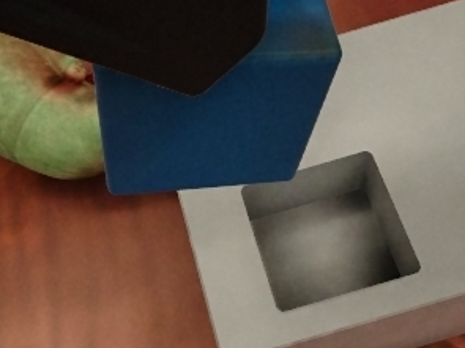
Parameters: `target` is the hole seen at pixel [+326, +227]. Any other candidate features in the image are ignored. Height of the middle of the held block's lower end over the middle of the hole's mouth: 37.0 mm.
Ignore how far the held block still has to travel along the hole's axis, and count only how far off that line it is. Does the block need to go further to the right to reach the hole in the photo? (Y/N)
Y
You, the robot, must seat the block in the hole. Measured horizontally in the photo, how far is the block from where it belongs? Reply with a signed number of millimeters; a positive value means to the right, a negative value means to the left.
-23.1 mm
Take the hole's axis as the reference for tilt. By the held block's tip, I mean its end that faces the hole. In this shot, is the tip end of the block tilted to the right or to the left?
It's tilted to the left.
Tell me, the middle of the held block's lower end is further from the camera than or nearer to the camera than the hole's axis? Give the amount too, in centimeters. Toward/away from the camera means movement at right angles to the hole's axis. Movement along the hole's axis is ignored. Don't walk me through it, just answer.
Further, 0.79 cm
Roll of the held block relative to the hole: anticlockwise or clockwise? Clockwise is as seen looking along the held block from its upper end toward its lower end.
Clockwise
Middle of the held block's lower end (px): [191, 115]
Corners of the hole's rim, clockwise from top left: [239, 187], [370, 149], [423, 271], [278, 313]
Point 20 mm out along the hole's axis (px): [328, 183]
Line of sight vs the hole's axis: 25°
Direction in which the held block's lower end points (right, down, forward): [-0.12, 0.45, 0.89]
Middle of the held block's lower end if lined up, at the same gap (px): [331, 134]
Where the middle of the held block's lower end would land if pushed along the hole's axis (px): [220, 209]
